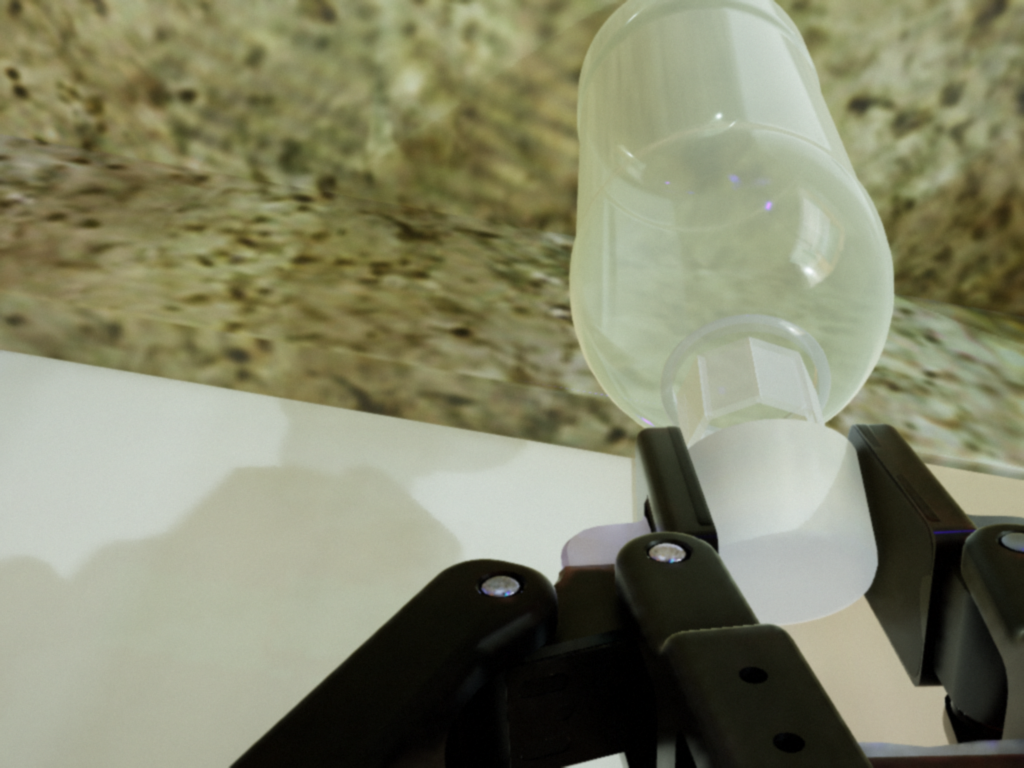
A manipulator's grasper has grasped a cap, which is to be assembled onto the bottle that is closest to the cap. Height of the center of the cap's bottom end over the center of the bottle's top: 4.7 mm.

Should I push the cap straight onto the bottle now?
No. Tilt the cap's rear end 16° closer to the camera, pivoting on its leading end. Then guide it straight on.

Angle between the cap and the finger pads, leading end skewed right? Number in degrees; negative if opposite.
1

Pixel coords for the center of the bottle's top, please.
(756, 454)

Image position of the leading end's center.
(763, 473)

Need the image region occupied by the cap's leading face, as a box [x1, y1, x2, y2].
[670, 417, 858, 522]

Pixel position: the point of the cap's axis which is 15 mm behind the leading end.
(778, 560)

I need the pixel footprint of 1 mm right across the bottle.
6.6

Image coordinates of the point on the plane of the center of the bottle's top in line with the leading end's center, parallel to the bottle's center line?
(760, 453)

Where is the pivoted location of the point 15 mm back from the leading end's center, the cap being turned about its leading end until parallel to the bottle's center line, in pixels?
(776, 542)

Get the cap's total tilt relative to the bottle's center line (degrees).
16°
